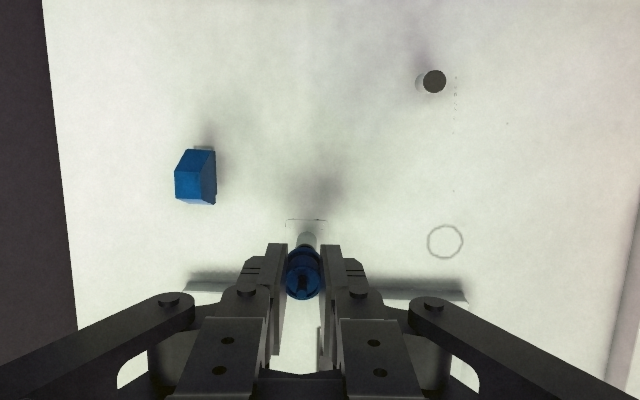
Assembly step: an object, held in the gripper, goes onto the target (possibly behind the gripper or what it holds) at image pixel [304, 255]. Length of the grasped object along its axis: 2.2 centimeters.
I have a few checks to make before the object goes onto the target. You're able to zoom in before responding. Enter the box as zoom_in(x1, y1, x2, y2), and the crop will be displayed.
zoom_in(260, 220, 360, 320)
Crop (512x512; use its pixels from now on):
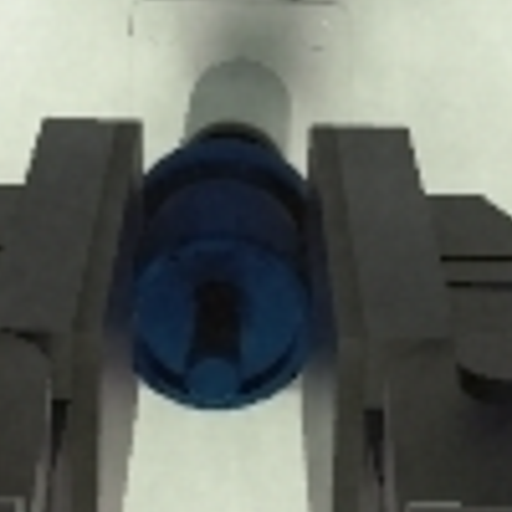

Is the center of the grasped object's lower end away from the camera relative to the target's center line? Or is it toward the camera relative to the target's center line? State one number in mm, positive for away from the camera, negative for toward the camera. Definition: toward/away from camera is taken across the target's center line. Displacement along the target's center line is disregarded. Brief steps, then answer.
Leading end at [224, 223], target at [230, 181]
Gap along the axis ≈ 1.5 mm
Pushed straight on, it lands at [225, 215]
Its miss has a component of 34.2 px away from the camera
Scale that way ≈ 12.86 px/mm
Offset = 34.2 / 12.86 = 2.7 mm
=> 2.7

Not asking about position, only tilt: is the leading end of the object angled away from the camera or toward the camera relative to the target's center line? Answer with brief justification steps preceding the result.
Leading end at [224, 223]
20 mm back along its center line: [219, 359]
If it were straight, that would be at [202, 338]
The difference has a component of 18.2 px away from the camera
At about 14.44 px/mm, that's 18.2 / 14.44 = 1.3 mm
Its back end leans asin(1.3 / 20) = 4° that way, so its leading end points toward the camera
=> toward
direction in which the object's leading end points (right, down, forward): [-0.02, -0.30, 0.95]
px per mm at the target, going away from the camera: 12.9
